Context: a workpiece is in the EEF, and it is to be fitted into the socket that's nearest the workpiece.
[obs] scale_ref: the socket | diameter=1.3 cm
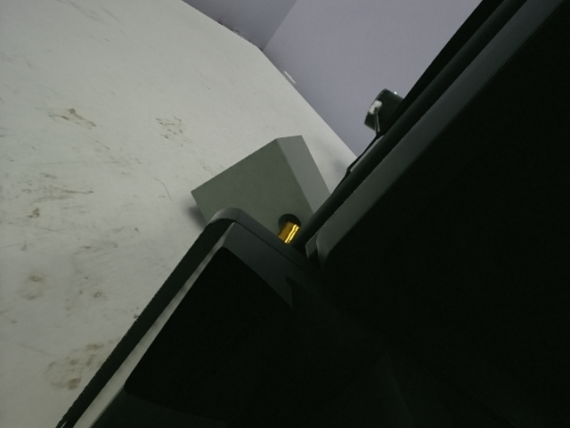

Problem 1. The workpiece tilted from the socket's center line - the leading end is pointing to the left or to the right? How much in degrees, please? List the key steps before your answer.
Leading end at (293, 227)
10 mm back along its center line: (284, 243)
If it were straight, that would be at (286, 235)
The difference has a component of 3.7 px to the left
At about 1.97 px/mm, that's 3.7 / 1.97 = 1.9 mm
Its tail end leans asin(1.9 / 10) = 11° that way, so its leading end points to the right
Answer: 11° right
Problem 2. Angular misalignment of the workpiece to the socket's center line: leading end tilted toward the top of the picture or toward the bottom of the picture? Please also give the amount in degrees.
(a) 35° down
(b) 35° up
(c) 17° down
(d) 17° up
b
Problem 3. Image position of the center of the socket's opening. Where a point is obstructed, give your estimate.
(289, 225)
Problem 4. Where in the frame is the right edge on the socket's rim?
(301, 227)
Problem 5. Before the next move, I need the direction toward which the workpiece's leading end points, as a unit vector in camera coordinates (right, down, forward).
[0.47, -0.75, 0.46]
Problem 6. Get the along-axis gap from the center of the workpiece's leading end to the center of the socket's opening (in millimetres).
2.7
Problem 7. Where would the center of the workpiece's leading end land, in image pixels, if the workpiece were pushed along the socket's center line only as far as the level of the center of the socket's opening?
(295, 226)
